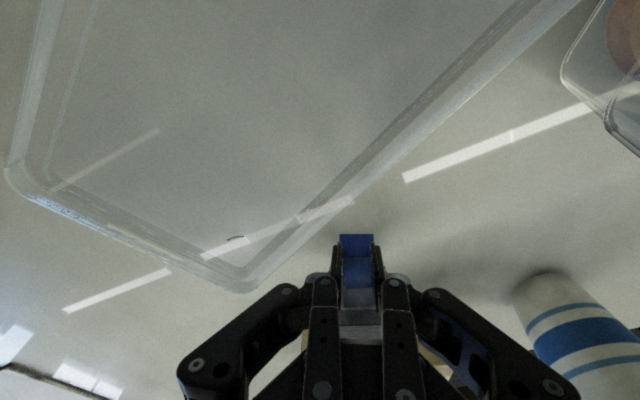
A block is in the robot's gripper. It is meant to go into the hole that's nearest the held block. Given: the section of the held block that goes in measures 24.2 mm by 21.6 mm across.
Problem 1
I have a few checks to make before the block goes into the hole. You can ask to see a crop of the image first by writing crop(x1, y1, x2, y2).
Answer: crop(310, 210, 420, 320)
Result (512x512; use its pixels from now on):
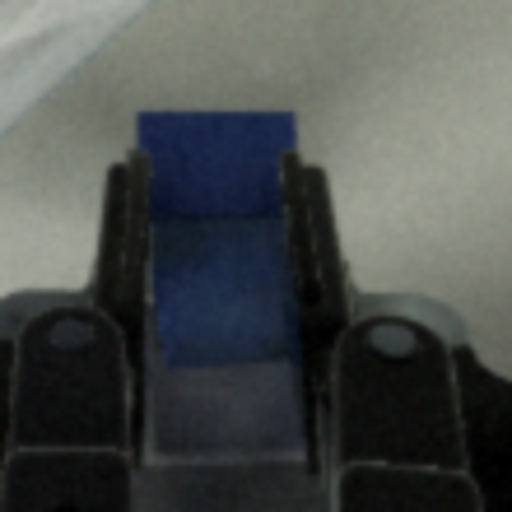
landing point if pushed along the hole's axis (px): (230,343)
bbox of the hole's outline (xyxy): [147, 298, 309, 454]
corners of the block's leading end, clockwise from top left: (158,263), (285,256), (307,367), (165,374)
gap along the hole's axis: 7.5 mm

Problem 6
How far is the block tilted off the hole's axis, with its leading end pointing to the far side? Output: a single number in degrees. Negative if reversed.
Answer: -9

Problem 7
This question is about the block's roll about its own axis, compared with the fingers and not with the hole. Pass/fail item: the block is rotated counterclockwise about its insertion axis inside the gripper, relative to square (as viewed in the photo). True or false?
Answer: True
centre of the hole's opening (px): (229,371)

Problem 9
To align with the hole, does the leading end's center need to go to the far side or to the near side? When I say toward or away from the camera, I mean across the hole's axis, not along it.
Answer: near side

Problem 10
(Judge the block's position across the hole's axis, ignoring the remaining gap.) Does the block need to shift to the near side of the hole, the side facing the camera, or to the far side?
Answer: near
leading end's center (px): (229,312)
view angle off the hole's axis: 36 degrees
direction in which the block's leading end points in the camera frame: [0.11, 0.89, 0.44]
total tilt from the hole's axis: 9 degrees
